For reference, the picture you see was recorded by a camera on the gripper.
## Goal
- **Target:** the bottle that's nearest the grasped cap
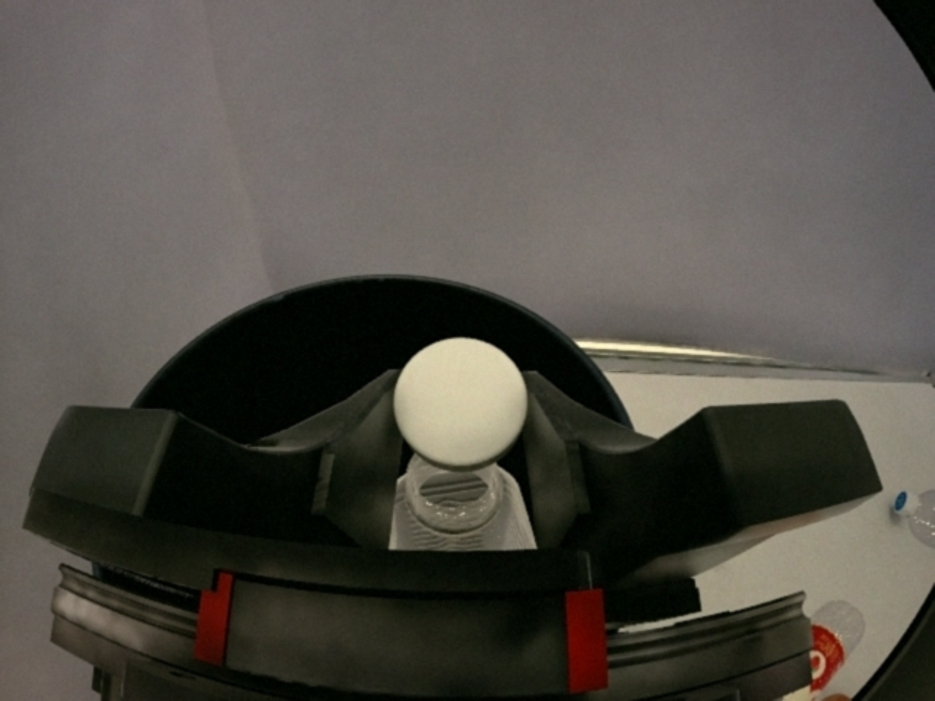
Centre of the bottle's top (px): (452, 470)
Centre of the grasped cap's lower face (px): (461, 409)
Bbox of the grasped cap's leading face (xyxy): [399, 351, 524, 472]
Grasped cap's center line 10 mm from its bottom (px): (460, 400)
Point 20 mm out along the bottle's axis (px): (450, 441)
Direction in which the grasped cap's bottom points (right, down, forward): [0.01, 0.39, 0.92]
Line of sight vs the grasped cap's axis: 15°
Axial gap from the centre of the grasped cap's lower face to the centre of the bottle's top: 0.040 m
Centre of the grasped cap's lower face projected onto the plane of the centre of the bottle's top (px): (462, 474)
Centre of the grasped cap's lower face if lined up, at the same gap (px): (448, 405)
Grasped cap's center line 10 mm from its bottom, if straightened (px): (460, 388)

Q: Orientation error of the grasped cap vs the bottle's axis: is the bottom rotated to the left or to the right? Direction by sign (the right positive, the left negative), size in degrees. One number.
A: +2

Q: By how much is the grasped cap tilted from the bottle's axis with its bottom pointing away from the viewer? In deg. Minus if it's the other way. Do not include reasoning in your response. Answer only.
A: +23

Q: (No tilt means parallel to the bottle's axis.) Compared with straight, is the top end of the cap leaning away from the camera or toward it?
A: Toward
